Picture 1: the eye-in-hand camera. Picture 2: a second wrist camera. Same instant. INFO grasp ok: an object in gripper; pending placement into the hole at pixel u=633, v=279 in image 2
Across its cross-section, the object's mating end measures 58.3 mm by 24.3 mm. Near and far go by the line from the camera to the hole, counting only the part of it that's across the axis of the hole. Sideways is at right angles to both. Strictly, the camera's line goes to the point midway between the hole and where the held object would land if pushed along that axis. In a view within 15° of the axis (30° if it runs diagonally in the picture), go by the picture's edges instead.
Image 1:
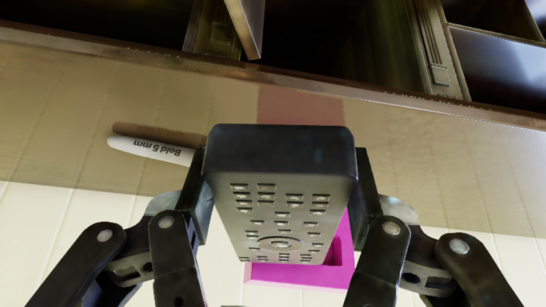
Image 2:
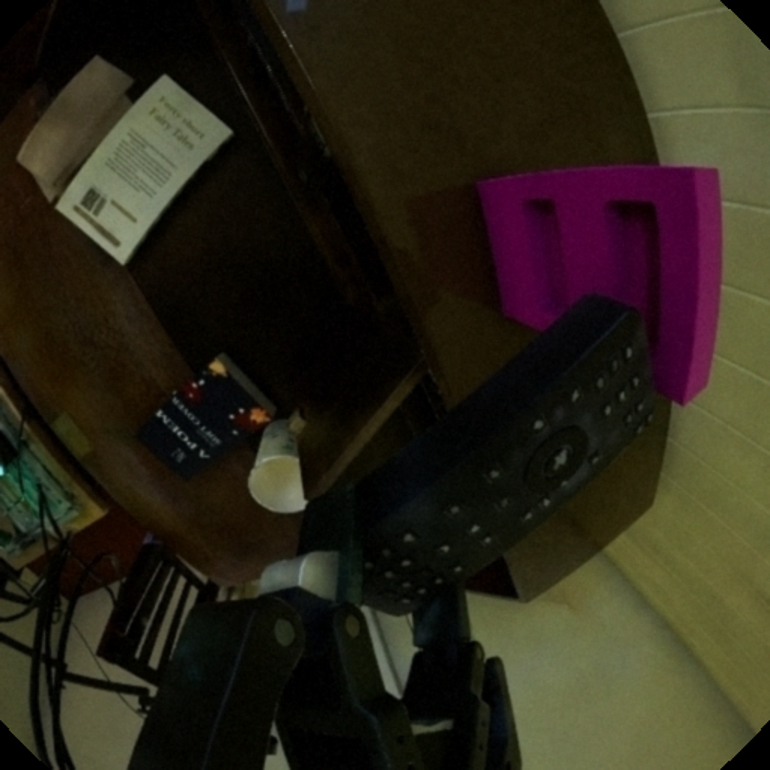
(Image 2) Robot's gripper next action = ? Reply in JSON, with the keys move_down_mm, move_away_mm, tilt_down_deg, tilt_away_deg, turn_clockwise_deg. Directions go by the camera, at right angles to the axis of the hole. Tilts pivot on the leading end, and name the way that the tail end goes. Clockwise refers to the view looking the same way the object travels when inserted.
{"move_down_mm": -24.4, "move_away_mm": -9.1, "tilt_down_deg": -16, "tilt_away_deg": -14, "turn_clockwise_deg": 0}
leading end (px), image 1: (281, 248)
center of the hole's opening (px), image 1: (307, 246)
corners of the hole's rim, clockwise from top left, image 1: (271, 224), (340, 235), (342, 267), (270, 258)
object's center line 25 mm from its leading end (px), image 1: (280, 237)
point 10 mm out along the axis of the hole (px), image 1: (312, 243)
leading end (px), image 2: (631, 354)
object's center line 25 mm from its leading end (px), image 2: (588, 397)
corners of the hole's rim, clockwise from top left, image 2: (601, 198), (656, 202), (656, 360), (611, 339)
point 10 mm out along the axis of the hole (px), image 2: (618, 285)
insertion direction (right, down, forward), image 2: [0.92, -0.38, 0.11]
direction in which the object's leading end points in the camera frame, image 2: [0.77, -0.63, -0.08]
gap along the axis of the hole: 10 mm
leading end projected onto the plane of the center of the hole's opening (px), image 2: (645, 345)
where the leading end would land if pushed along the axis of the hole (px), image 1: (276, 251)
